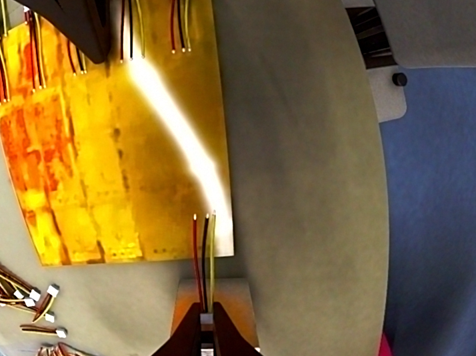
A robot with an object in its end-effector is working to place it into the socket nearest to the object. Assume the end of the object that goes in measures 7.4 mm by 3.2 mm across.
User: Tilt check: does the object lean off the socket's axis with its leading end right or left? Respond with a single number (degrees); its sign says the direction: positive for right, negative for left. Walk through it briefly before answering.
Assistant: Leading end at (206, 322)
50 mm back along its center line: (203, 215)
If it were straight, that would be at (202, 214)
The difference has a component of 0.9 px right
At about 2.98 px/mm, that's 0.9 / 2.98 = 0.3 mm
Its back end leans asin(0.3 / 50) = 0° that way
Answer: 0
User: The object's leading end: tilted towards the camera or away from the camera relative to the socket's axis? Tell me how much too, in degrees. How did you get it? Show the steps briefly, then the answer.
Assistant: Leading end at (206, 322)
50 mm back along its center line: (203, 215)
If it were straight, that would be at (202, 214)
The difference has a component of 0.9 px towards the camera
At about 1.13 px/mm, that's 0.9 / 1.13 = 0.8 mm
Its back end leans asin(0.8 / 50) = 1° that way, so its leading end points away from the camera
Answer: Away, 1°
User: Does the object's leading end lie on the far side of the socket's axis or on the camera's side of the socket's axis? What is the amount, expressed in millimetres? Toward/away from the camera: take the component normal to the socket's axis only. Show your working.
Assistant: Leading end at (206, 322), socket at (208, 336)
Gap along the axis ≈ 5.4 mm
Pushed straight in, it lands at (207, 330)
Its miss has a component of 6.6 px away from the camera
Scale that way ≈ 1.63 px/mm
Offset = 6.6 / 1.63 = 4.0 mm
Answer: Far side, 4.0 mm
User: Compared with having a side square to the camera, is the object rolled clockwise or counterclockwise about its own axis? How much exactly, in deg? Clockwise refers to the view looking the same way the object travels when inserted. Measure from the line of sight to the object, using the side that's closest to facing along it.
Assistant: Clockwise, 2°
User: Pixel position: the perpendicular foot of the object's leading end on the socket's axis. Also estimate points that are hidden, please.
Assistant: (208, 328)
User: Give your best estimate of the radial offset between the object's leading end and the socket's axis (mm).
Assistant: 4.1 mm
